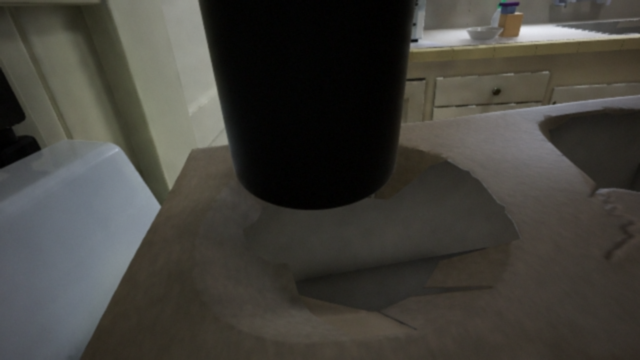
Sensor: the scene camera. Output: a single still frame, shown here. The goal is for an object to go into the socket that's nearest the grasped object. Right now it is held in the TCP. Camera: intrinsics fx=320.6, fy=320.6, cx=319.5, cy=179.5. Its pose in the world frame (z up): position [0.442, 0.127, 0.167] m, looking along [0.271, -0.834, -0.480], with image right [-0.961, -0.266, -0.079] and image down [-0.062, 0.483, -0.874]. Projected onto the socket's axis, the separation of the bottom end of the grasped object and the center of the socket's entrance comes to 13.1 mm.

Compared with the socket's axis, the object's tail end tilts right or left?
right
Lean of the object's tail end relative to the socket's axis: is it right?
yes
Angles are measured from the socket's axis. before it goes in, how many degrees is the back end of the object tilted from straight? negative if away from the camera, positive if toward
+9°
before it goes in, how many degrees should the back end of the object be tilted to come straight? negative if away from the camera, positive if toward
-9°
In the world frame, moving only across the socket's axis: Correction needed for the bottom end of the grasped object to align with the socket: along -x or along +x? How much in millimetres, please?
7.4 mm -x
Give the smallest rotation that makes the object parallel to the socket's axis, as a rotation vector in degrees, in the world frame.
[8, 5, 0]
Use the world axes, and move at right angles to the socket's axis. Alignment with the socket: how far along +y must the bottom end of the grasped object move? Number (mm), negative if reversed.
-0.1
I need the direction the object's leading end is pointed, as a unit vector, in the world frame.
[0.09, -0.13, -0.99]
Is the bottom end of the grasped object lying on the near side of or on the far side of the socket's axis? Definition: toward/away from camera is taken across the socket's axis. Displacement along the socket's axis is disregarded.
far side
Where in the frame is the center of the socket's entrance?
x=345, y=203
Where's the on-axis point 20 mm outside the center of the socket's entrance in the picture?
x=342, y=134
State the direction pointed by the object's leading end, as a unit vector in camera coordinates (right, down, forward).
[0.03, 0.79, 0.61]
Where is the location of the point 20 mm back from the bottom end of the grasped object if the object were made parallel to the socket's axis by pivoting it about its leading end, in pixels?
x=307, y=79
